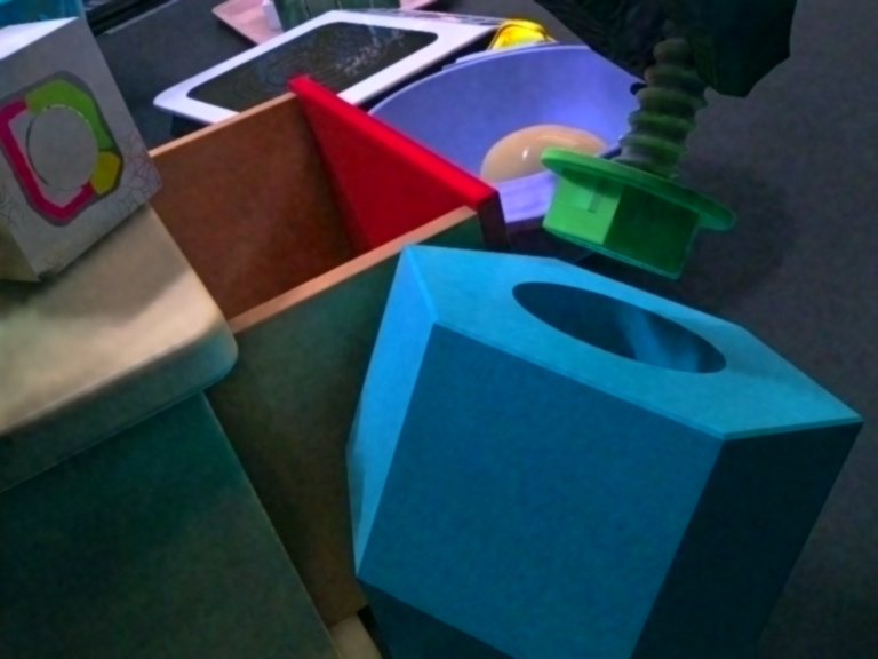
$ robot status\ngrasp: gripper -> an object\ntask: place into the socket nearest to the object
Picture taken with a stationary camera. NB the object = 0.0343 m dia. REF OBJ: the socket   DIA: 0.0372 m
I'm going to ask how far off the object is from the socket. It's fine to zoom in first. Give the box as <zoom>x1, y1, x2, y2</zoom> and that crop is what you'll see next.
<zoom>300, 0, 820, 520</zoom>
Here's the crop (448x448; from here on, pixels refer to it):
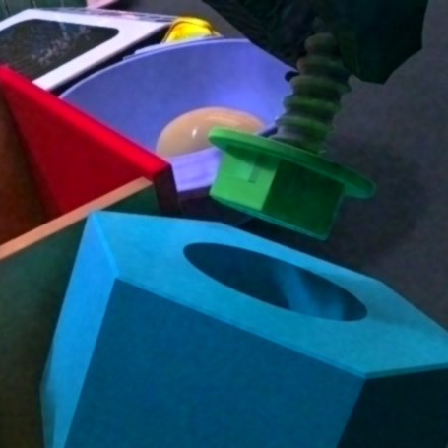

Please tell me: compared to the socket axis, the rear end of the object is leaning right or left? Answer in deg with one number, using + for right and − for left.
1

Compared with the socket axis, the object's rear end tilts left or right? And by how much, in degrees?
1 degree right

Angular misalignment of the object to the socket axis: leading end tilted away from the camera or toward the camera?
Toward

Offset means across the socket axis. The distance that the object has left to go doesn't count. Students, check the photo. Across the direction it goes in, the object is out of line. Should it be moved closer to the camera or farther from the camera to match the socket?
Closer

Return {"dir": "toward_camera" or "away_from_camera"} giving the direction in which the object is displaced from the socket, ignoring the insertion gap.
{"dir": "away_from_camera"}
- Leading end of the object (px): (268, 218)
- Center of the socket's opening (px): (274, 278)
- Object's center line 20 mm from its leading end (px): (305, 123)
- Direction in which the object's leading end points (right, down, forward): [-0.35, 0.93, 0.11]
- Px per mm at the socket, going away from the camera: 1.2

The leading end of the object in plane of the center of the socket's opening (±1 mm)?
No
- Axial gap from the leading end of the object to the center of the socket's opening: 9.7 mm
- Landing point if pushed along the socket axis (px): (252, 262)
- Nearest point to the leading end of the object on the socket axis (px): (291, 232)
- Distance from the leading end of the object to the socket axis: 8.2 mm
